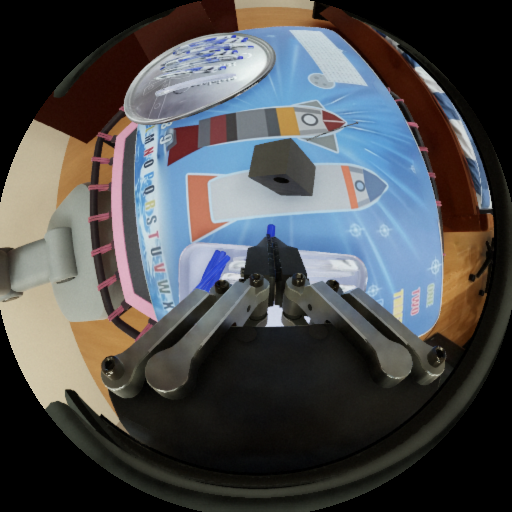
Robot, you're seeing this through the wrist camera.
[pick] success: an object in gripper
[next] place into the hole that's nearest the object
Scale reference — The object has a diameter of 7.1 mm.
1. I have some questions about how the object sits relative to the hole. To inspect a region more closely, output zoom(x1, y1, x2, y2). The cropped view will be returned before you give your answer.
zoom(230, 160, 330, 260)
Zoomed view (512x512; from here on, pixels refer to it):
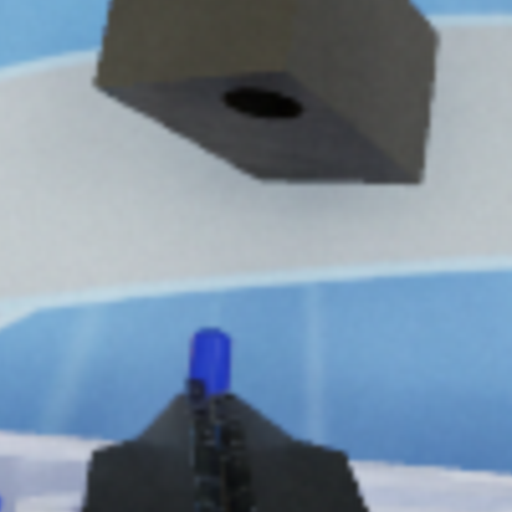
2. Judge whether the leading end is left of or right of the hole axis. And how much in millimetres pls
1.9 mm left
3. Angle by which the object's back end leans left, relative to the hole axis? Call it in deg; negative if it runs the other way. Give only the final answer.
-5.4
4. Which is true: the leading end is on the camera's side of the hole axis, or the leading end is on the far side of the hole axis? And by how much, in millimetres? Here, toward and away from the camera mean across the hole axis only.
Unclear from this view: somewhere between 9.0 mm to the camera's side and 2.0 mm to the far side. A closer look or another angle would help.
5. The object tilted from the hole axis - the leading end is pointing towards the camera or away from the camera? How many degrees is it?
Can't tell exactly from this view: somewhere between 4.0° towards and 24.0° away. I'd look again from closer, or from another side.
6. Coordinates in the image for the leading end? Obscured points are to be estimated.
(212, 330)
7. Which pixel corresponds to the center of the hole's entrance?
(262, 104)
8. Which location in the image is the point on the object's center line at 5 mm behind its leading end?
(210, 364)
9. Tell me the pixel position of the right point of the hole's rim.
(304, 112)
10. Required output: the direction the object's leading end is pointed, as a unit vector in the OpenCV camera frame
[0.08, -0.99, -0.09]
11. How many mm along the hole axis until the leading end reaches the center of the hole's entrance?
35.7 mm
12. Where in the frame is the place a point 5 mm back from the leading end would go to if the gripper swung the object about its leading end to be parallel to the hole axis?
(206, 364)
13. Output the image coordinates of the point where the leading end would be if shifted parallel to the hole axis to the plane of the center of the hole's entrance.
(251, 98)
